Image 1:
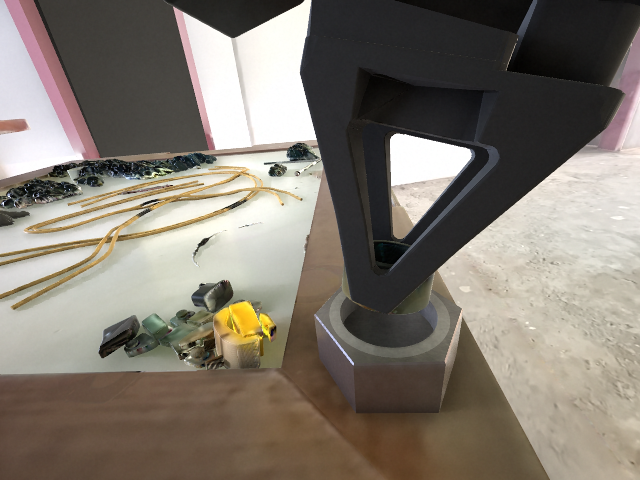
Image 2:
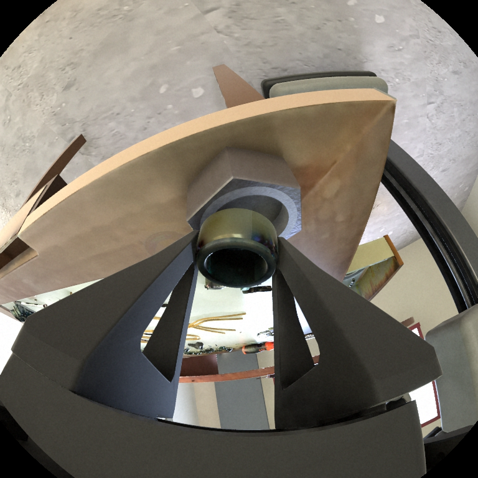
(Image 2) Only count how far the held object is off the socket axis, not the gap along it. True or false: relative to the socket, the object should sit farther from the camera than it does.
False
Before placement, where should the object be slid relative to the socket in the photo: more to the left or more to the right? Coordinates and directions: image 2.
It should be slid more to the right.
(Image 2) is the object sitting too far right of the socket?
no
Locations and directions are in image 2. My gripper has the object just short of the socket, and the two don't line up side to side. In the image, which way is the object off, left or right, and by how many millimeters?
Left, 6.4 mm
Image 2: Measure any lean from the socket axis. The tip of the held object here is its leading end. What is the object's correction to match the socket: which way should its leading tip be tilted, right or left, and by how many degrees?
Left, 10 degrees
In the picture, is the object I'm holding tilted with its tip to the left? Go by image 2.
No
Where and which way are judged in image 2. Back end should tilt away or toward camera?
away
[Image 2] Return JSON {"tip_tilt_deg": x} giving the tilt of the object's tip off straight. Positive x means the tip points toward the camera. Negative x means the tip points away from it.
{"tip_tilt_deg": -8}
